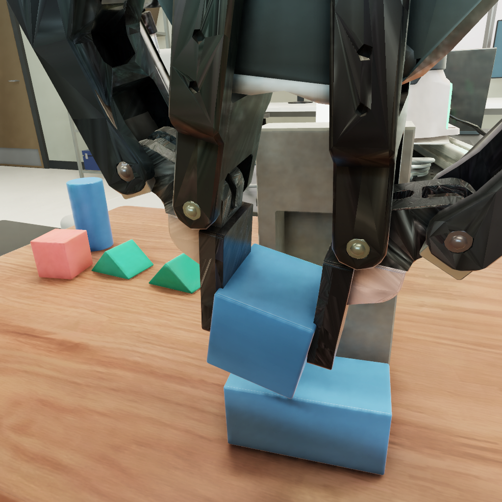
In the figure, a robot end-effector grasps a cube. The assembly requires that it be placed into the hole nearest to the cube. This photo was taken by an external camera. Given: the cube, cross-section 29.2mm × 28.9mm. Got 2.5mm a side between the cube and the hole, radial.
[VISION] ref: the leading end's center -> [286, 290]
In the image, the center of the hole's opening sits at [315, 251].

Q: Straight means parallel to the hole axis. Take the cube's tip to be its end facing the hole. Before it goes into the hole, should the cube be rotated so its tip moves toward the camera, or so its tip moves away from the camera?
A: It should be rotated so its tip moves away from the camera.
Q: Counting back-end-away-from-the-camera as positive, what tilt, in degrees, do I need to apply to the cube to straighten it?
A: -10 degrees
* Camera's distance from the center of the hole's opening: 17.2 cm
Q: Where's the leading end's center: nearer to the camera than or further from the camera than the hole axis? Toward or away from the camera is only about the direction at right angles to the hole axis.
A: Further
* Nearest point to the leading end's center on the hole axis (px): [300, 291]
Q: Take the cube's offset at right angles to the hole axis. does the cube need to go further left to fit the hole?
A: no
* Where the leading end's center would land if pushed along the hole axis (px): [304, 251]
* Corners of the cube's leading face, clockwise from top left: [253, 241], [338, 270], [317, 335], [242, 306]
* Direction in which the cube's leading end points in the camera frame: [0.38, -0.49, 0.79]
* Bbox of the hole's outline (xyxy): [275, 210, 359, 292]
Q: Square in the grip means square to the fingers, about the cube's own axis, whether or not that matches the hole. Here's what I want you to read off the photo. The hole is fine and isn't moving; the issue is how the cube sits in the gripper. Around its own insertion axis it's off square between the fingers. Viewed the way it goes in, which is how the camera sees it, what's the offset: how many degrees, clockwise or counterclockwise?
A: 6 degrees clockwise
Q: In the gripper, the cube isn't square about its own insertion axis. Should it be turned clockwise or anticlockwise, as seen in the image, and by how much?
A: anticlockwise, 6°
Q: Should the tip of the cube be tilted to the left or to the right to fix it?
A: The tip should be tilted to the left.
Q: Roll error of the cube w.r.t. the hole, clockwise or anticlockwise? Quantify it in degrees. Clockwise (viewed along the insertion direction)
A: Clockwise, 14°
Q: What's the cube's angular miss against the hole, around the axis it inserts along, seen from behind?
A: 14 degrees clockwise
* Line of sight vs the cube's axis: 40°
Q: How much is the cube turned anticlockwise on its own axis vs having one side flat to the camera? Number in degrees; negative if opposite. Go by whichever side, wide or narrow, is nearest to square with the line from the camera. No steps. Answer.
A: 11
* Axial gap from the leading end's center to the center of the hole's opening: 35.8 mm
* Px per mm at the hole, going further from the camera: 2.2
